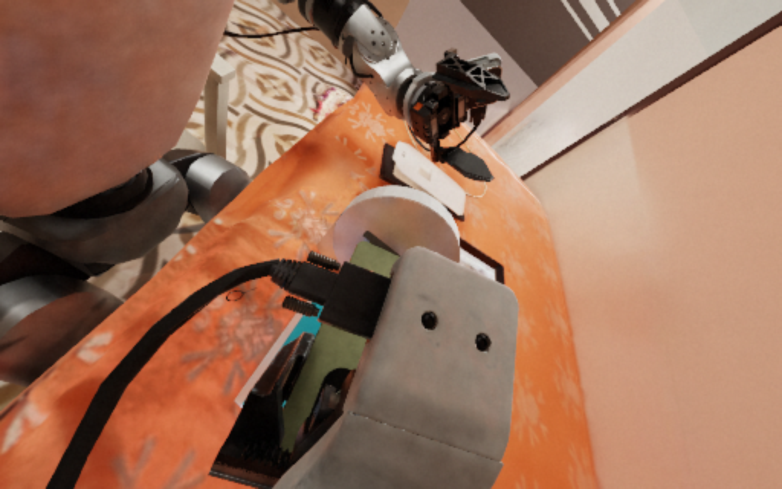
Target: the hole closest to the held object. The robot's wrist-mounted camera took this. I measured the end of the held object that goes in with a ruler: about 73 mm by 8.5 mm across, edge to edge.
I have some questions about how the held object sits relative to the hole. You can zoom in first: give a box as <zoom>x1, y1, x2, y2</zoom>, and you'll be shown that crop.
<zoom>330, 170, 490, 330</zoom>
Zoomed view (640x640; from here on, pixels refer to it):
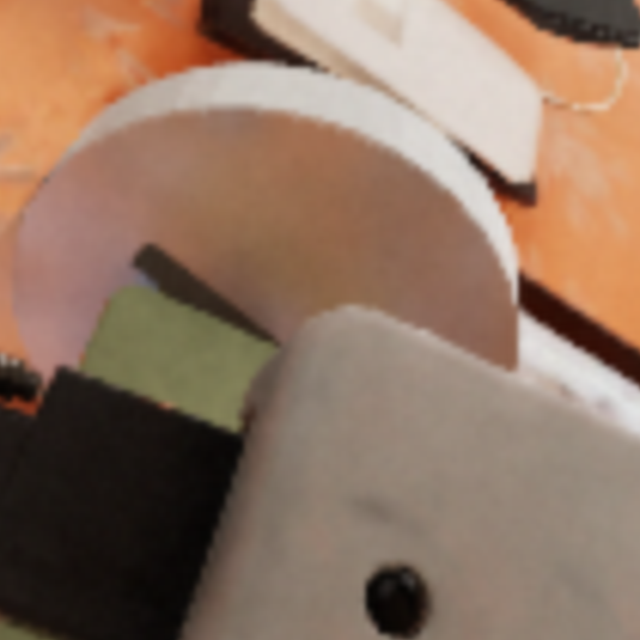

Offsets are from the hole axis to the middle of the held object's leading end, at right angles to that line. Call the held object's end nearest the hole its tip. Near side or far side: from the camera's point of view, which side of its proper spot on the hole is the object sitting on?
Near side

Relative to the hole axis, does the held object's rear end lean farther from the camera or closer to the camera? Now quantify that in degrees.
farther, 11°

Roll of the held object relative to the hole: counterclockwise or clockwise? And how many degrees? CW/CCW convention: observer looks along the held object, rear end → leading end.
counterclockwise, 15°

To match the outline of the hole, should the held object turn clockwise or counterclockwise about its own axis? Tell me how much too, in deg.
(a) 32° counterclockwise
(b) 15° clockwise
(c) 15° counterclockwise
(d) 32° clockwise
b
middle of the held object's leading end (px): [253, 344]
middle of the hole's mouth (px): [254, 341]
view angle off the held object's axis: 52°
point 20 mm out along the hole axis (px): [239, 395]
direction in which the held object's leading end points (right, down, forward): [0.24, -0.73, 0.65]
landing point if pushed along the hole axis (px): [257, 329]
